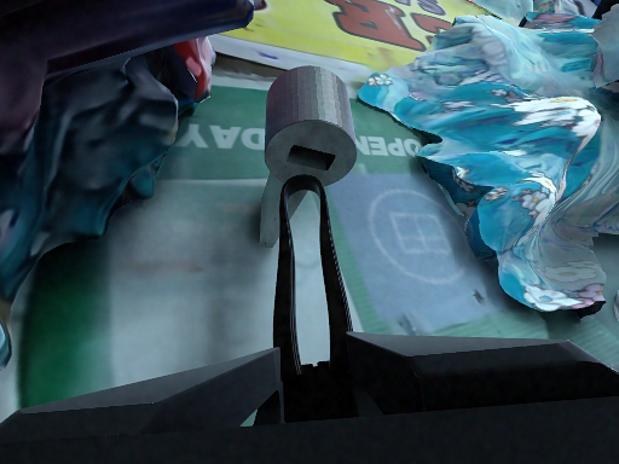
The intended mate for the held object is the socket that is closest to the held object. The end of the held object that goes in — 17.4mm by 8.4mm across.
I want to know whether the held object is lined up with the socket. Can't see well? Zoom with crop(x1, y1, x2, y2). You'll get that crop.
crop(150, 80, 400, 330)
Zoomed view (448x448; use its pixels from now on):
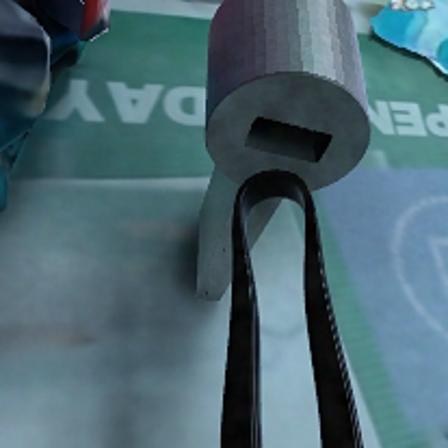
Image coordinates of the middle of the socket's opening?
[288, 140]
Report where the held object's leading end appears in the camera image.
[272, 180]
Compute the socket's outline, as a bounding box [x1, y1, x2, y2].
[242, 115, 334, 163]
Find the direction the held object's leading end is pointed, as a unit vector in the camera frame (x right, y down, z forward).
[-0.07, -0.85, 0.53]
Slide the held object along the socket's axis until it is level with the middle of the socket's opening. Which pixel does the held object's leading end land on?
[270, 145]
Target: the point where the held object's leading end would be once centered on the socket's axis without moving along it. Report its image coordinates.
[290, 176]
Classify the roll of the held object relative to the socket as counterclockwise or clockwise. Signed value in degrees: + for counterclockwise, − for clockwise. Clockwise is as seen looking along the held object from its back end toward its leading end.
24.9
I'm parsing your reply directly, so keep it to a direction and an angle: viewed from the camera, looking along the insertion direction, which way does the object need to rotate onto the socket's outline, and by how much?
clockwise 24.9°
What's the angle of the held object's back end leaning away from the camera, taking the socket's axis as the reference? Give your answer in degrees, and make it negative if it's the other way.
2.5
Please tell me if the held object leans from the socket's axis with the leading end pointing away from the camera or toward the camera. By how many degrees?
toward, 2.5°
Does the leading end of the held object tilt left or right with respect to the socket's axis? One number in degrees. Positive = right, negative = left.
-1.6
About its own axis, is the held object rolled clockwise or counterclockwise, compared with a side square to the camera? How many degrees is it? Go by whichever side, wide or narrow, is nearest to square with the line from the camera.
counterclockwise, 2.8°
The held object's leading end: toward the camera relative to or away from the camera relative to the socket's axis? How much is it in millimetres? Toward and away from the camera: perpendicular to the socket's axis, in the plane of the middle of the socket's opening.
away, 1 mm
